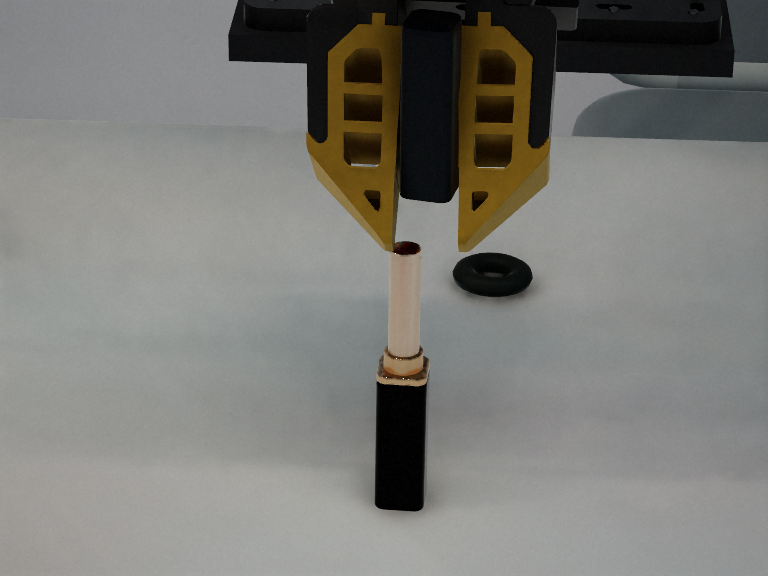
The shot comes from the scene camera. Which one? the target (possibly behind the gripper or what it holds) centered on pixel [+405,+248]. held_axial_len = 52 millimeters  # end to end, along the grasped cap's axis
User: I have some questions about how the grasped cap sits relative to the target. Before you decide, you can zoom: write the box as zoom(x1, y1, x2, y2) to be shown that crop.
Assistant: zoom(340, 90, 550, 300)
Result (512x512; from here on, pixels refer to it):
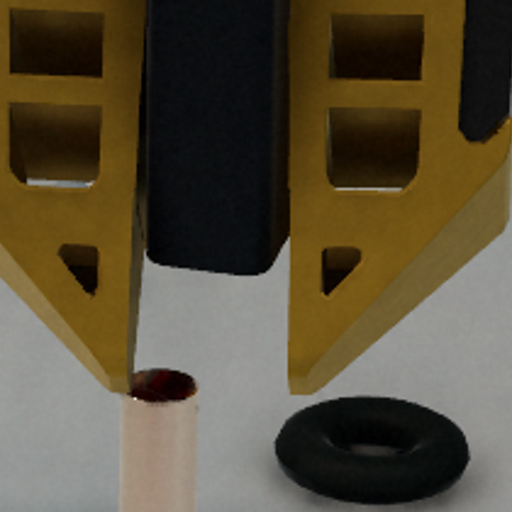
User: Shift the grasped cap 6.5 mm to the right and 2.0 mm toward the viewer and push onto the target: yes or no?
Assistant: No. That move goes the wrong way. Shift the grasped cap 6.5 mm to the left and 2.0 mm toward the viewer. Then slide it straight on.
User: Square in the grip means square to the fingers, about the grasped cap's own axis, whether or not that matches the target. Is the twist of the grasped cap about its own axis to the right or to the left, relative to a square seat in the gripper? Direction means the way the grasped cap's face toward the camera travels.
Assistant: Left
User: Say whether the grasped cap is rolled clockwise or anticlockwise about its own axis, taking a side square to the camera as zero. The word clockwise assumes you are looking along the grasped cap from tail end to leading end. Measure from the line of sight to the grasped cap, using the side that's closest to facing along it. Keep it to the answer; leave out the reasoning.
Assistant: Clockwise
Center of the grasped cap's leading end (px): (218, 243)
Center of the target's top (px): (160, 385)
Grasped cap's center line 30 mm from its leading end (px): (221, 8)
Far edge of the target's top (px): (160, 367)
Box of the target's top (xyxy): [120, 367, 199, 403]
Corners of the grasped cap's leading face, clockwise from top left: (173, 207), (296, 223), (264, 279), (140, 263)
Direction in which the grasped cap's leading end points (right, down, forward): [0.00, 0.87, 0.48]
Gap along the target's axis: 17.6 mm
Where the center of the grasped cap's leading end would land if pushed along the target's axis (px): (215, 379)
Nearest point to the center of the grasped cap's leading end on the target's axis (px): (162, 249)
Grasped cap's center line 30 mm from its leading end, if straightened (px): (224, 4)
